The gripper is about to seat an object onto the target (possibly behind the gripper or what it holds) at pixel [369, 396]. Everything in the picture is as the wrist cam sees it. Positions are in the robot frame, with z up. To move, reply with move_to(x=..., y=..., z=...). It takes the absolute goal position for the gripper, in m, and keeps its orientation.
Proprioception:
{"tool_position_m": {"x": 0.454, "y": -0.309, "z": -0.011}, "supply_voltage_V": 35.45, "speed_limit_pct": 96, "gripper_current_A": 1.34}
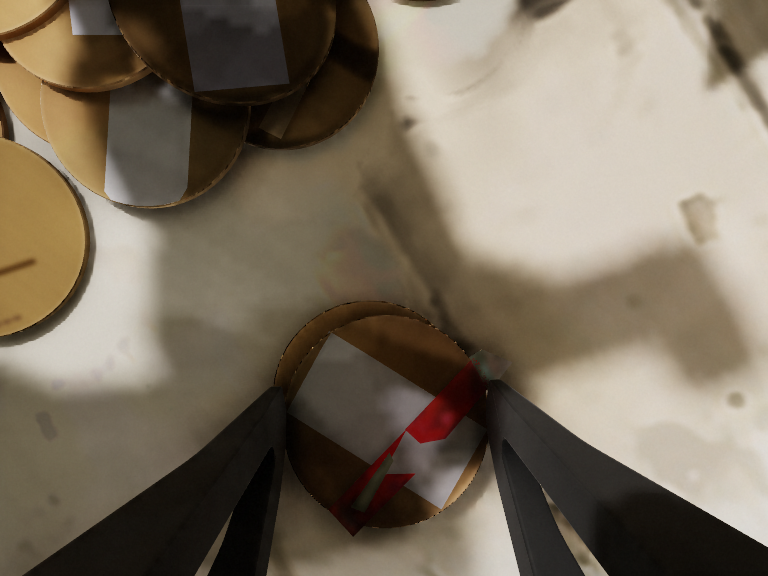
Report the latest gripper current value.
1.34 A

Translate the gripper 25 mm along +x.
move_to(x=0.479, y=-0.309, z=-0.011)
